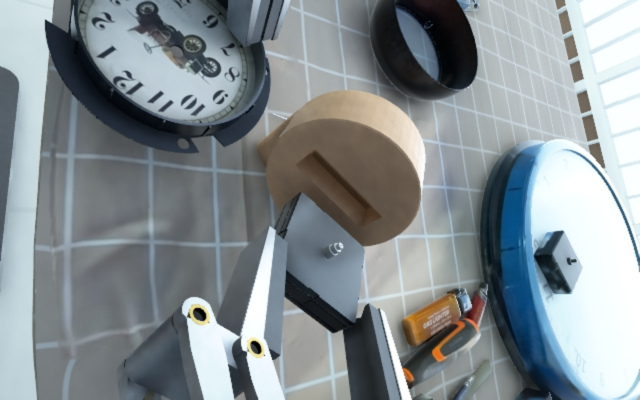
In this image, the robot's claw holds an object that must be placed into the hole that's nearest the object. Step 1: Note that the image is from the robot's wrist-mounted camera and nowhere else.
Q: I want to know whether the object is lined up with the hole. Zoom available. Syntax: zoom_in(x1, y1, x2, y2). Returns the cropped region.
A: zoom_in(190, 70, 460, 340)
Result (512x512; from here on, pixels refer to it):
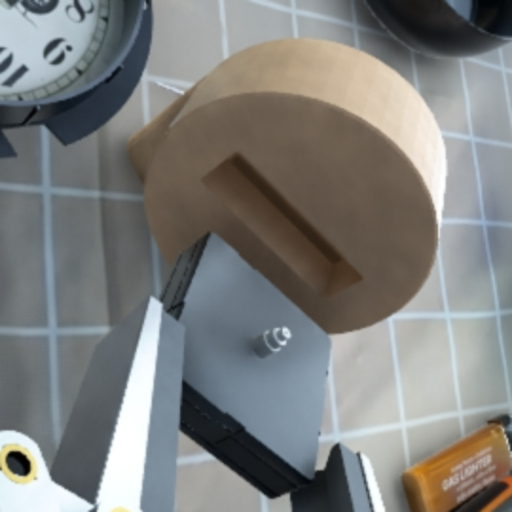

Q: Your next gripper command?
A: Tilt the object's rear end 4.2 degrees left and 3.8 degrees farther from the camera, pivoting on its leading end. Shift the object 17.0 mm closer to the camera. Then guide it straight in.

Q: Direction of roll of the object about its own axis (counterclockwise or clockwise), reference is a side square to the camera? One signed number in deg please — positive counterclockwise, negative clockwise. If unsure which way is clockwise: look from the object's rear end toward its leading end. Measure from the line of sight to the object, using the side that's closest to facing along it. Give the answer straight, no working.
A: -34.0
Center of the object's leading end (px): (258, 295)
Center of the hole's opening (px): (283, 230)
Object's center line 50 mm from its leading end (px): (225, 419)
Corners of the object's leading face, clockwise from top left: (179, 251), (211, 227), (333, 337), (299, 356)
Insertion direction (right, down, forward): [0.27, -0.62, 0.74]
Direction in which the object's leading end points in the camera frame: [0.19, -0.60, 0.78]
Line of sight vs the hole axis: 40.1 degrees
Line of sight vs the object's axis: 42.2 degrees
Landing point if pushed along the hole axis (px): (269, 266)
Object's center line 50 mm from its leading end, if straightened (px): (209, 422)
